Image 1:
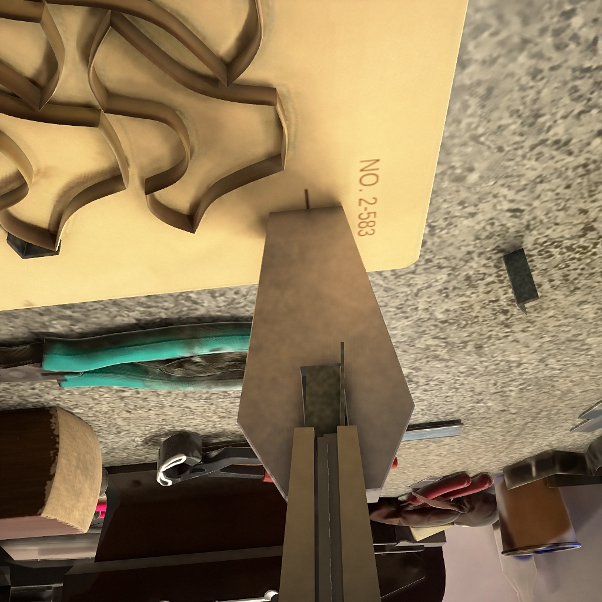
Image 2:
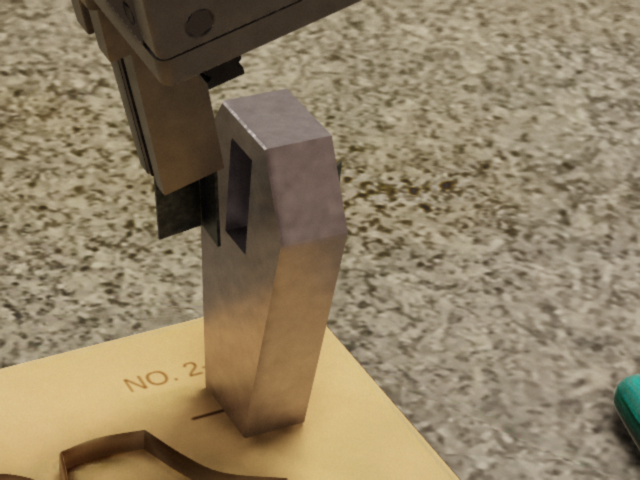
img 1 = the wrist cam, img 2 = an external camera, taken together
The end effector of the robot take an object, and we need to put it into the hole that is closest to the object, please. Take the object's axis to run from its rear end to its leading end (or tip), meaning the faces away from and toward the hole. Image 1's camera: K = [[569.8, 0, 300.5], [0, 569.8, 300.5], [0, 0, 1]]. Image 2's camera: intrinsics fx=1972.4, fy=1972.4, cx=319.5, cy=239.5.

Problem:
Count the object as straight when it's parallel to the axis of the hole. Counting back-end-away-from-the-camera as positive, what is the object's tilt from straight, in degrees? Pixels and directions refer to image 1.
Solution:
8 degrees
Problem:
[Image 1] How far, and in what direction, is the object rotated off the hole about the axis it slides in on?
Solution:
6 degrees clockwise
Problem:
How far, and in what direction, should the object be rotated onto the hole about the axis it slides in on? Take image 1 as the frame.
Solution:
6 degrees counterclockwise
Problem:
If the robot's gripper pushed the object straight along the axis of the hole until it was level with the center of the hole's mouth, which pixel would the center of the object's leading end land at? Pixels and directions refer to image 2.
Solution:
(239, 188)
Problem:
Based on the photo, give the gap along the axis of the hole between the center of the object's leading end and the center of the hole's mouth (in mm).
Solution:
7.5 mm
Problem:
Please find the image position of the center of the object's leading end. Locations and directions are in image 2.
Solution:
(210, 195)
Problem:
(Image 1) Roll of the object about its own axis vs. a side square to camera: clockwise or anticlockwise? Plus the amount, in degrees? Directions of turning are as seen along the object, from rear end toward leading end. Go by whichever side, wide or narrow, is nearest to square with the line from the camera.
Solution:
Clockwise, 5 degrees
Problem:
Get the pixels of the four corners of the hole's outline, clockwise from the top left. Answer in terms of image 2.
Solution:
(231, 136), (252, 160), (245, 255), (225, 230)
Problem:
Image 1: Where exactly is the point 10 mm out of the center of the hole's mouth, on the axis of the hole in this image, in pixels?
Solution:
(324, 400)
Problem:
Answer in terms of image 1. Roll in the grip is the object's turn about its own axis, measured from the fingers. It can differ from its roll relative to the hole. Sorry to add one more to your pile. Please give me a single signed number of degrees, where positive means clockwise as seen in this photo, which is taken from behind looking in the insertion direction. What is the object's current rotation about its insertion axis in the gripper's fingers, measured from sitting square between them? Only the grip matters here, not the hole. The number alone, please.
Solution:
2
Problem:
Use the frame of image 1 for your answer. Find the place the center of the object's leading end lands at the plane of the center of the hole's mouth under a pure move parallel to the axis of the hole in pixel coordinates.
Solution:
(325, 421)
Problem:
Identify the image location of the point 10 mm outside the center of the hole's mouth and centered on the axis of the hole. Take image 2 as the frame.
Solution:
(199, 204)
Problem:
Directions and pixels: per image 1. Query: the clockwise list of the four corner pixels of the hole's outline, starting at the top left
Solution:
(300, 366), (341, 362), (353, 464), (307, 468)
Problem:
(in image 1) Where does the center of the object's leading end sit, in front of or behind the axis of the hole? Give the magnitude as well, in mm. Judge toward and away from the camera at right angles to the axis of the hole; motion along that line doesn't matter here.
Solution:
In front, 2.2 mm
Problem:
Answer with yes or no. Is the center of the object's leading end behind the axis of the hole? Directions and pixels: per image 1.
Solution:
No
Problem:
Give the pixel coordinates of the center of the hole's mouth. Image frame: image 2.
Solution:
(238, 196)
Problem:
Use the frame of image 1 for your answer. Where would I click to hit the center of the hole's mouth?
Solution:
(325, 413)
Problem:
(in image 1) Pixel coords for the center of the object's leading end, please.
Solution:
(325, 412)
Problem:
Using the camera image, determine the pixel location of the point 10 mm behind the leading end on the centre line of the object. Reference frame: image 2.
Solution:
(171, 208)
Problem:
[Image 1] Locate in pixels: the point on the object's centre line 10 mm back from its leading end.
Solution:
(323, 393)
